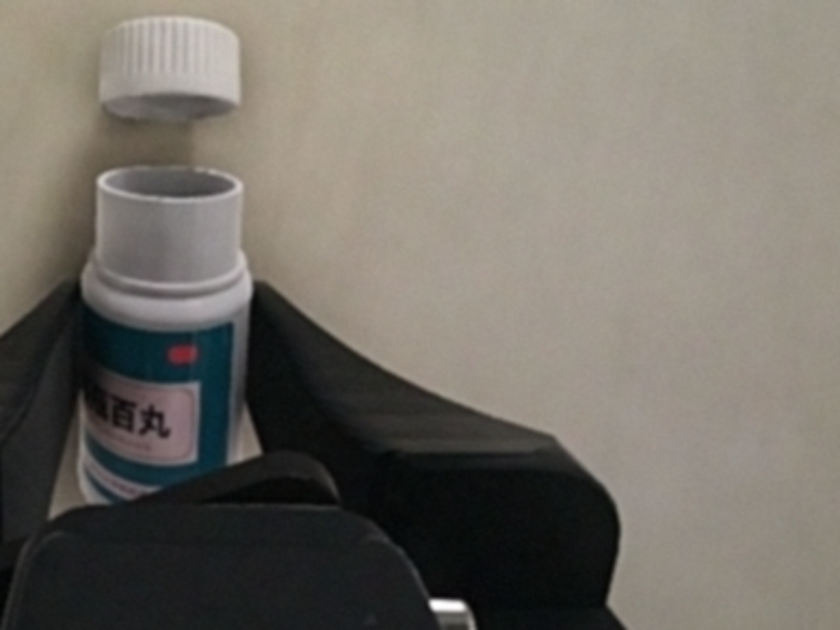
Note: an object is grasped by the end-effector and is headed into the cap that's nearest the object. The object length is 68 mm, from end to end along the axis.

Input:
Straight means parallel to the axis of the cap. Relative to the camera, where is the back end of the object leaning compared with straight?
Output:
Away from the camera
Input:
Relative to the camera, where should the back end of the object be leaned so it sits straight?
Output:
Toward the camera
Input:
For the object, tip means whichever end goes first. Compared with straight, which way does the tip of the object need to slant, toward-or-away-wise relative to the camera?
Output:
Away from the camera
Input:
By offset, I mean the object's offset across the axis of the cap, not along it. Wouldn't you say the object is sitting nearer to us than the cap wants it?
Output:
Yes
